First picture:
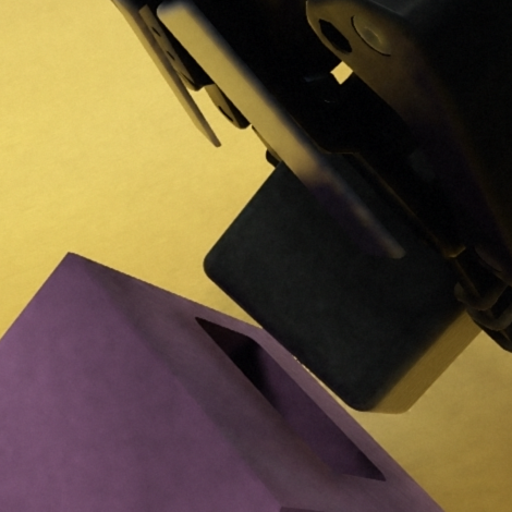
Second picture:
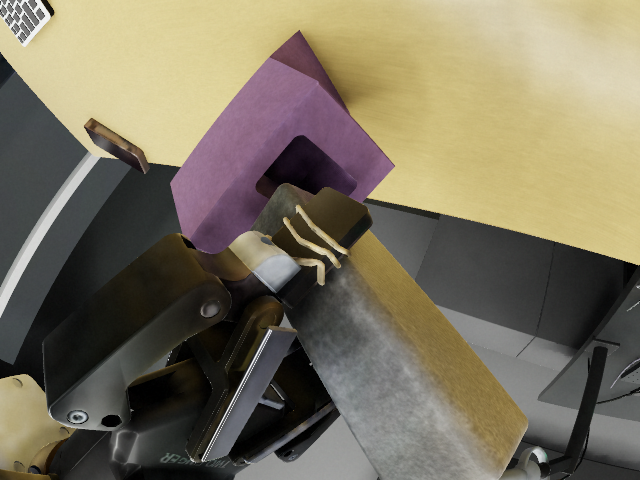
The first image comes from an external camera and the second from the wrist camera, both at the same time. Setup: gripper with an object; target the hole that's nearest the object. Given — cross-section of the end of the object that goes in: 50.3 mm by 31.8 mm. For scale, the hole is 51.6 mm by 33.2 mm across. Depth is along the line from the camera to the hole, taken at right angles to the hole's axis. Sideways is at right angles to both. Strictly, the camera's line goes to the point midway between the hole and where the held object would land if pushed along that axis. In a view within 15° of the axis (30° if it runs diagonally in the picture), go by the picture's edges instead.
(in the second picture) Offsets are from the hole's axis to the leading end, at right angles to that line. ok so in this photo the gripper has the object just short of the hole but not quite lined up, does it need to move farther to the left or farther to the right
farther to the right
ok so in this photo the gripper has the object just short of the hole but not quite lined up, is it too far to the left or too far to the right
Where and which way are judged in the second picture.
too far to the left
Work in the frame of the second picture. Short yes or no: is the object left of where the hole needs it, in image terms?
Yes
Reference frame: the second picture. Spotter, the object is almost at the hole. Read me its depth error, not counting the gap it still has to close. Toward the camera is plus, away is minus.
-2.7 mm
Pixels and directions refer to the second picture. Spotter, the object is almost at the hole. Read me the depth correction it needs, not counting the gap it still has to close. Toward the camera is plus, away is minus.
+2.7 mm
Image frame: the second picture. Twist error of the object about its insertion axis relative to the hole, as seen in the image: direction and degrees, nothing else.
counterclockwise 8°
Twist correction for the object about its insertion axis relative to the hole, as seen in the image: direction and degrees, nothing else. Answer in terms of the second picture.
clockwise 8°
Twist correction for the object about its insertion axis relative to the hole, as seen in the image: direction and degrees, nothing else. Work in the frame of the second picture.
clockwise 8°
